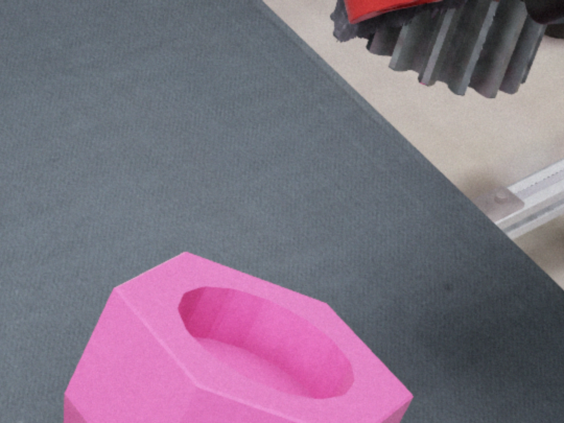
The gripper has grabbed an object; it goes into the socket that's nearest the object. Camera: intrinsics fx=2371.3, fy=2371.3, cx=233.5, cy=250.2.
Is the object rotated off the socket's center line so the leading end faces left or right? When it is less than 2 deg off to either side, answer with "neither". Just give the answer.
Right
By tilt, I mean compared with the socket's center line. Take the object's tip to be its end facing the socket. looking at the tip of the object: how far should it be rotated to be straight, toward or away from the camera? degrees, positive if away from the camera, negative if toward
-6°
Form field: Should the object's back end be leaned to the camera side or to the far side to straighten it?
The back end should be leaned 6° to the far side.
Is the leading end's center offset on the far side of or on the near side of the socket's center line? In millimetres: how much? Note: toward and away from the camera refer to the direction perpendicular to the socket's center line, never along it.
24.3 mm to the far side
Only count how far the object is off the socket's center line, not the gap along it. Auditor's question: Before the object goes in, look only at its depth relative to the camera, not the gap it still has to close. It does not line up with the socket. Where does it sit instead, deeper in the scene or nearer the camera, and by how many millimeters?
Deeper in the scene, 24.3 mm
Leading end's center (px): [440, 54]
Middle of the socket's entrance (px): [266, 341]
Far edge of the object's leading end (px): [454, 24]
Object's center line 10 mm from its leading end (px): [454, 17]
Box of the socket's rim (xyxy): [178, 287, 354, 398]
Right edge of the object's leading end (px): [523, 85]
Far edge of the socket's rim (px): [284, 307]
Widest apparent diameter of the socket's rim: 192 px
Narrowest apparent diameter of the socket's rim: 78 px
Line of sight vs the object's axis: 68 deg
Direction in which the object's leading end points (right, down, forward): [-0.28, 0.83, 0.48]
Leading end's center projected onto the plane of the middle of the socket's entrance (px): [307, 317]
